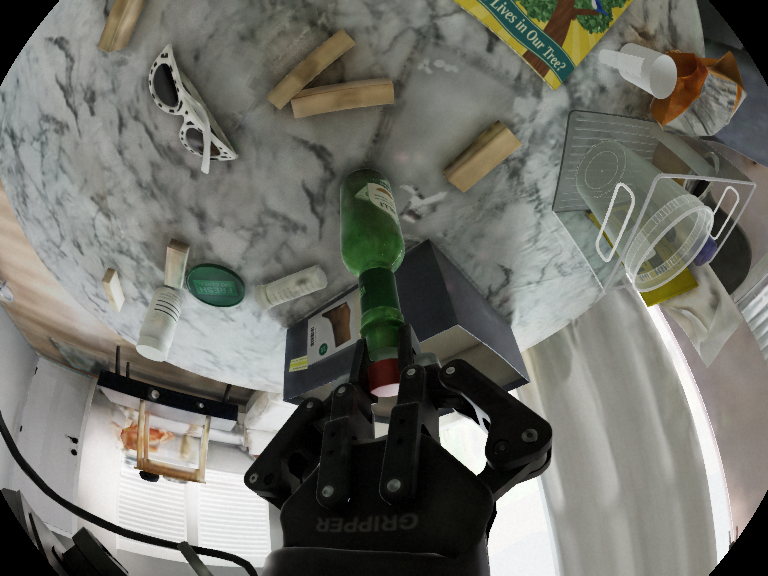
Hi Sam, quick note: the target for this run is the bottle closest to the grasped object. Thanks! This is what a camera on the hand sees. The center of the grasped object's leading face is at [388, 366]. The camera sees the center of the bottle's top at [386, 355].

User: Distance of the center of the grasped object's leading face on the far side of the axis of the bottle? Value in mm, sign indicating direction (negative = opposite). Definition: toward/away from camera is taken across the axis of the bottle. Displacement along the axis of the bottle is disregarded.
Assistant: 1
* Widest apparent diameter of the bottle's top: 36 px
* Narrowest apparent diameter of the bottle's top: 16 px
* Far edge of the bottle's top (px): [387, 362]
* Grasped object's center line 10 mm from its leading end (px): [390, 383]
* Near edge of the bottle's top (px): [385, 346]
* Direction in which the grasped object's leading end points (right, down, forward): [-0.14, -0.79, 0.60]
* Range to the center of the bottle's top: 17.1 cm
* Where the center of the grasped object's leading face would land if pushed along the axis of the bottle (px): [386, 355]
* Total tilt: 2°
